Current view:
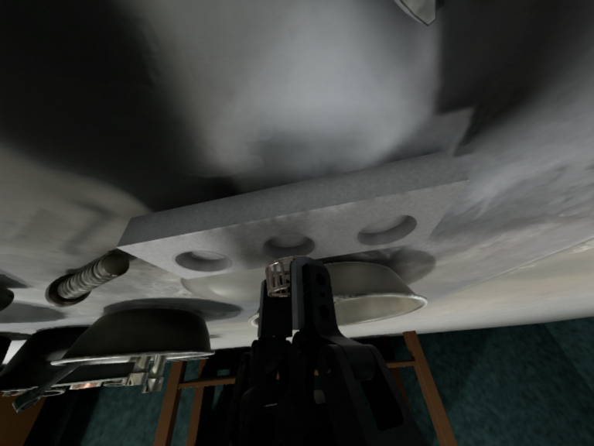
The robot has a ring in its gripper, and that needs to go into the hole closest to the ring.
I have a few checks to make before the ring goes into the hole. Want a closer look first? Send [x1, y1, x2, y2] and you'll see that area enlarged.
[220, 200, 330, 310]
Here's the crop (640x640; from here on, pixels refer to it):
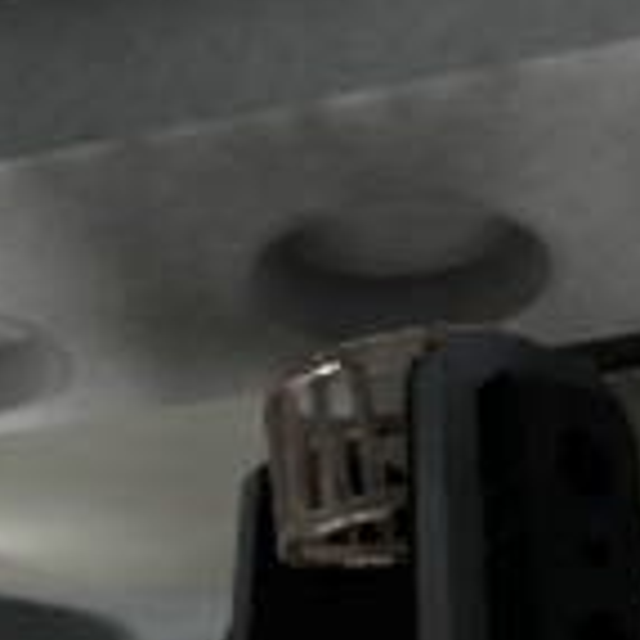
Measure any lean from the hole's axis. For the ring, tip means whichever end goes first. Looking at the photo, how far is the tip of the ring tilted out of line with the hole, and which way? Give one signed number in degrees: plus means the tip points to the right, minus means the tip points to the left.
-6°
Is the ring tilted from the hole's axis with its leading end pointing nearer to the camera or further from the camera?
nearer
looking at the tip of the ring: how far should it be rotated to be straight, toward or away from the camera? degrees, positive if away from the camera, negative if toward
+5°
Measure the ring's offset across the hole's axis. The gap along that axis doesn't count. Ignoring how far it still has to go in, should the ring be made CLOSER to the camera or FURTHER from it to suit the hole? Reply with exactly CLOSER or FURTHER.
CLOSER
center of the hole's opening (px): (401, 281)
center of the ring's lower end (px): (402, 377)
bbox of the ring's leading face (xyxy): [261, 324, 538, 422]
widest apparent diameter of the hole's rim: 307 px
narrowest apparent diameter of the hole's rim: 143 px
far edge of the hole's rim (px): (404, 345)
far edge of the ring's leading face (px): (403, 416)
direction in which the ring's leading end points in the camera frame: [-0.18, -0.86, 0.48]
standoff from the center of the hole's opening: 11.6 mm
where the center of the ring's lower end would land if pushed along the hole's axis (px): (397, 289)
